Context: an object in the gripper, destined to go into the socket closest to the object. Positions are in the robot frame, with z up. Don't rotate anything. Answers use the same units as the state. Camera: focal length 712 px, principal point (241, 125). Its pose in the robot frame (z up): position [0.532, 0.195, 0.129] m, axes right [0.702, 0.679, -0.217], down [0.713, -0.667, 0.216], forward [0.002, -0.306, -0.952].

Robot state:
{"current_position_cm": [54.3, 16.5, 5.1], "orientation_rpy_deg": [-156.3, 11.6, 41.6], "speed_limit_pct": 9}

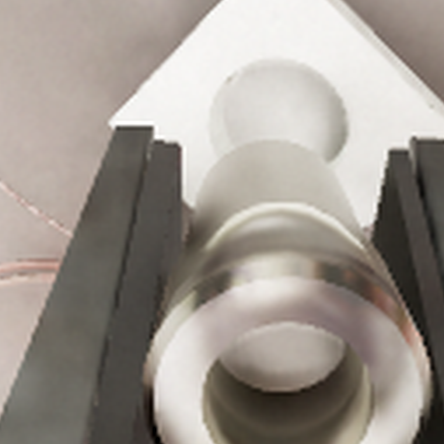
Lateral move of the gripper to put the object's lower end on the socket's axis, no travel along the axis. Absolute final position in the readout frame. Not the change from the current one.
[53.6, 16.7, 5.1]

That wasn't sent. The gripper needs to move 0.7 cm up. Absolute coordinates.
[54.3, 16.5, 5.8]

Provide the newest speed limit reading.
9%
